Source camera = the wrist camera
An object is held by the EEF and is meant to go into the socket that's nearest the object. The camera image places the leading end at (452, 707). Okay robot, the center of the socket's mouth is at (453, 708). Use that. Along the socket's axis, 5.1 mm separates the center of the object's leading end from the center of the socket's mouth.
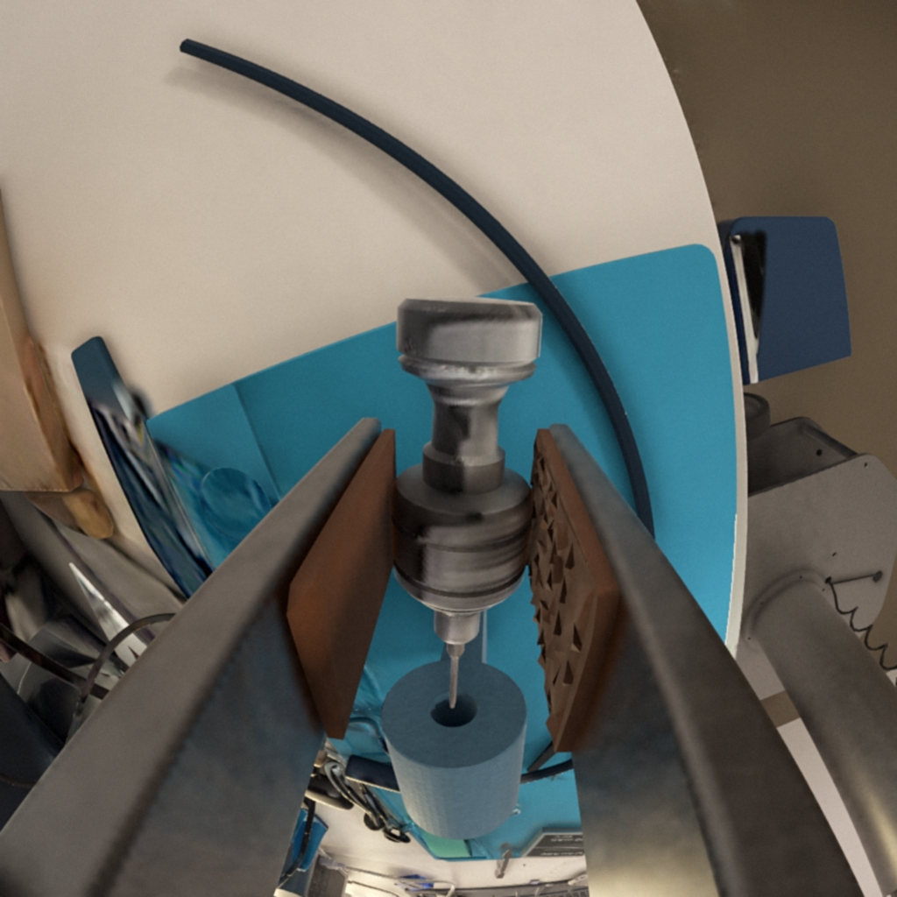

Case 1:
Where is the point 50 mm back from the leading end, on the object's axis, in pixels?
(461, 537)
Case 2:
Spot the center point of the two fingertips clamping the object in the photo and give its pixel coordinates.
(462, 490)
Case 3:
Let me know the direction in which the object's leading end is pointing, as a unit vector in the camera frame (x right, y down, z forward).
[-0.03, 0.94, 0.35]
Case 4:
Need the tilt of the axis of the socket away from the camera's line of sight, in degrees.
38 degrees
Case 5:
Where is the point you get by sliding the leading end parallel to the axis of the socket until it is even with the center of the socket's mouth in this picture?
(453, 719)
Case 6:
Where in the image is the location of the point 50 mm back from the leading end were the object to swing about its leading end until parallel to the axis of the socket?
(438, 538)
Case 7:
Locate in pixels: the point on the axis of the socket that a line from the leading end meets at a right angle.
(452, 696)
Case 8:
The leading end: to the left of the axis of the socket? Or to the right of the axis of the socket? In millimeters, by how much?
0 mm
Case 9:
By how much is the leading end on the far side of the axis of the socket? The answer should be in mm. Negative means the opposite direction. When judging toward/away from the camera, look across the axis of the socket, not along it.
-3
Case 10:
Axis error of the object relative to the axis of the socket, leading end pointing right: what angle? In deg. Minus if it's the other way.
-5
